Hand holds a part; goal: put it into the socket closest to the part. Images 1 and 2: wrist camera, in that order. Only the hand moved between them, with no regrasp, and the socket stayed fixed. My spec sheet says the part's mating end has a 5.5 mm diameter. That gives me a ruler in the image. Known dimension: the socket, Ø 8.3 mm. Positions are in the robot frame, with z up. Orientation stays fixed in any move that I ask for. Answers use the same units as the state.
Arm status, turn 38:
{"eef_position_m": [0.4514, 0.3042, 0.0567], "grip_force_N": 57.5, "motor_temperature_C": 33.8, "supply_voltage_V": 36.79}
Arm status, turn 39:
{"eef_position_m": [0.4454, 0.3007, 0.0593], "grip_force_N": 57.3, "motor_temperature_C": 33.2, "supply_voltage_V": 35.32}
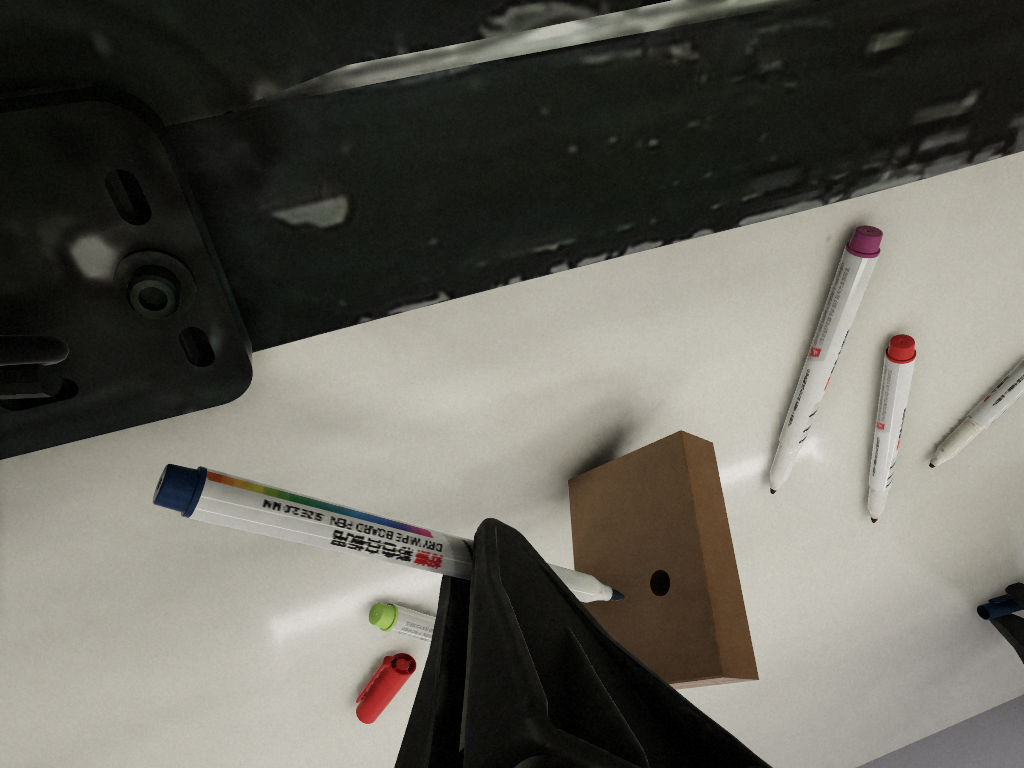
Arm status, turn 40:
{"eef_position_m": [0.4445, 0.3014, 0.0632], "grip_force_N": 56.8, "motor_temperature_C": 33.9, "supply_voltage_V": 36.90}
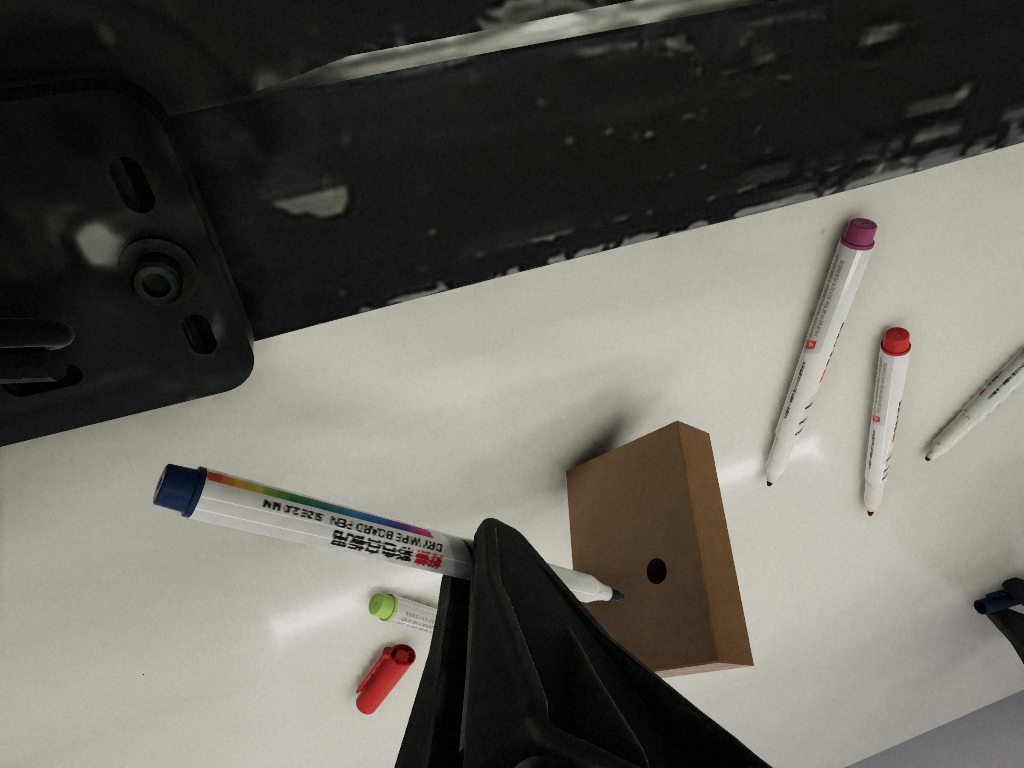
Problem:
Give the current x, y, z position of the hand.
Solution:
[0.4445, 0.3014, 0.0632]
